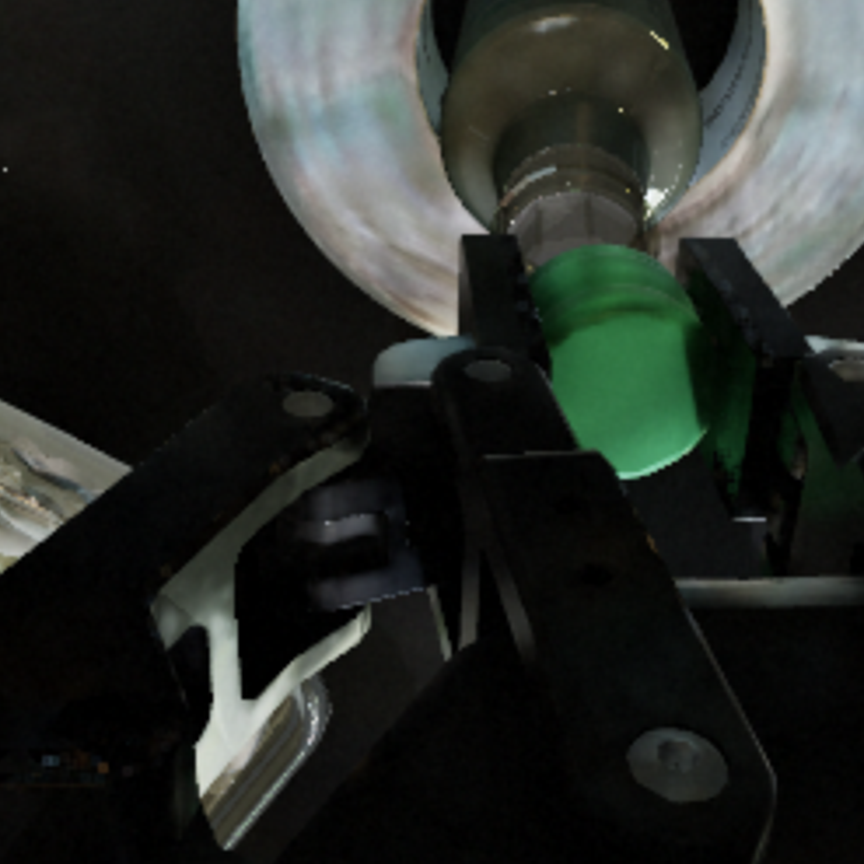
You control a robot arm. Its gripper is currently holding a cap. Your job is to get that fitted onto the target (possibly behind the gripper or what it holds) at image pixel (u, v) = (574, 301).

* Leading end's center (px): (595, 329)
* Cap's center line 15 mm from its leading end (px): (616, 383)
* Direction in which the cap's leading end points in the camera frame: [-0.04, -0.46, 0.89]
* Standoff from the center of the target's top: 5 mm
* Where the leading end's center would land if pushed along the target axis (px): (594, 311)
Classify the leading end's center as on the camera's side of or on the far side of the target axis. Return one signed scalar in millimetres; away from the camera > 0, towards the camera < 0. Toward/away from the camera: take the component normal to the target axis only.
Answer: 2
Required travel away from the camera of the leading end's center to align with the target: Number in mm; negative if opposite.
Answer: -2
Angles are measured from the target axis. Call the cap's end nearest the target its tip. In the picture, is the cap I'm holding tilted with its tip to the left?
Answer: Yes
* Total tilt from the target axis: 8°
